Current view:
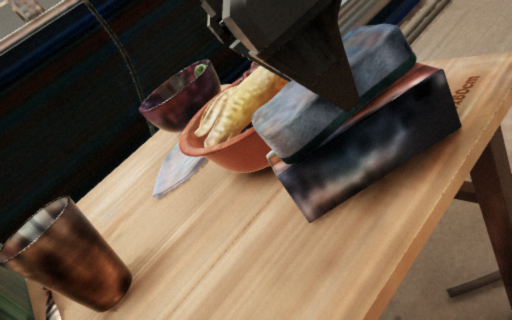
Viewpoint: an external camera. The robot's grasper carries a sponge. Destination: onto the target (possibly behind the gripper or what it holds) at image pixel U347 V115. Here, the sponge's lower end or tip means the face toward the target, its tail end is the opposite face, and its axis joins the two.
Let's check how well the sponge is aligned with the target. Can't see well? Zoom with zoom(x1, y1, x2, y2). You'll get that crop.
zoom(212, 0, 512, 300)
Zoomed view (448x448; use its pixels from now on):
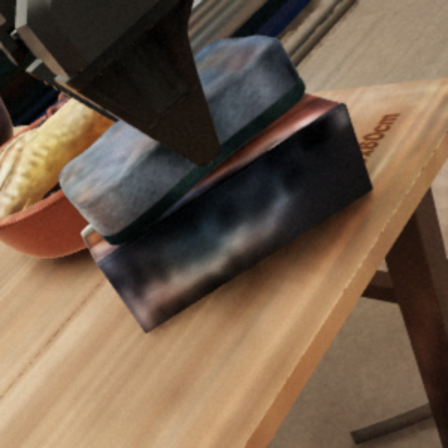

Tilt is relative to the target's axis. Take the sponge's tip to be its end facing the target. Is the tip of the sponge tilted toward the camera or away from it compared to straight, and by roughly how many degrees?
Toward the camera, 4°

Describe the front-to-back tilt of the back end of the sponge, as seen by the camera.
Leaning away from the camera

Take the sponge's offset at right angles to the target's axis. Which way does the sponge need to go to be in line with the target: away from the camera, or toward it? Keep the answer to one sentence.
It needs to go away from the camera.

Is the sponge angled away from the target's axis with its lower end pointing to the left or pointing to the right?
right

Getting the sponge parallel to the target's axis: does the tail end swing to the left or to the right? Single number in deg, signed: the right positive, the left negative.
8

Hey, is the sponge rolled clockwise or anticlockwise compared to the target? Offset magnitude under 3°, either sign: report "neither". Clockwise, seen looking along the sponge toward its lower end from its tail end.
neither

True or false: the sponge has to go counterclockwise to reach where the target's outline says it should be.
False.
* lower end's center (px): (184, 158)
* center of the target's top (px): (201, 172)
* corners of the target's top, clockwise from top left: (78, 231), (295, 88), (347, 102), (97, 265)
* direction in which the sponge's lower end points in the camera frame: [0.63, 0.69, 0.37]
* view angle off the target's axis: 61°
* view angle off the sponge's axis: 67°
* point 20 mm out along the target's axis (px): (185, 140)
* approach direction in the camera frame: [0.51, 0.72, 0.46]

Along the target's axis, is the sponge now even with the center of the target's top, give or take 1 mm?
no
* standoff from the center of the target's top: 15.5 mm
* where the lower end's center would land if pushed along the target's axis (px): (197, 183)
